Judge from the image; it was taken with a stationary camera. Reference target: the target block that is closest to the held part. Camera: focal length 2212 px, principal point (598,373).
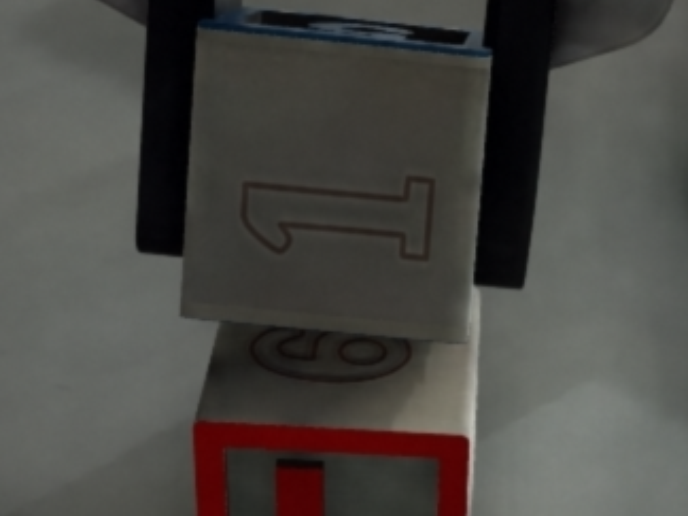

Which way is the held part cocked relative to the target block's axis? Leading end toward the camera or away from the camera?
toward
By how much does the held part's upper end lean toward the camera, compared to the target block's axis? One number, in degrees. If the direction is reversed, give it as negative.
-22
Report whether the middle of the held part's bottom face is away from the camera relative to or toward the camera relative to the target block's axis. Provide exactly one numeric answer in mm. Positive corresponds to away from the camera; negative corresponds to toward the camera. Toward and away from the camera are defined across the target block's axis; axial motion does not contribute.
-3
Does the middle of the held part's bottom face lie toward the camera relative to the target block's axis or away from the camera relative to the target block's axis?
toward
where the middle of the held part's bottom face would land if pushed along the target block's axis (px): (335,365)
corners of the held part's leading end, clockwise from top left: (219,267), (475,292), (466,345), (177,317)
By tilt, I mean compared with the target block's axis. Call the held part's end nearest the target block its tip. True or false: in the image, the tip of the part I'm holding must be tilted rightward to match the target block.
True
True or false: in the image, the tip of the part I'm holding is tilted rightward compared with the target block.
False
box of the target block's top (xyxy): [191, 270, 481, 435]
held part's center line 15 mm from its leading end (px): (346,165)
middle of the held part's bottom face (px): (335,304)
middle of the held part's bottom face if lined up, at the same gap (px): (344,288)
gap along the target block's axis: 8 mm
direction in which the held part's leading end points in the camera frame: [-0.10, 0.97, 0.21]
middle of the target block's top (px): (344,349)
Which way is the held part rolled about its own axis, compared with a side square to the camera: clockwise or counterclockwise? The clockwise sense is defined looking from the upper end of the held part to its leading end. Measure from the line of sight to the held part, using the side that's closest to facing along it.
clockwise
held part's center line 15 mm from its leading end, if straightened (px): (335,182)
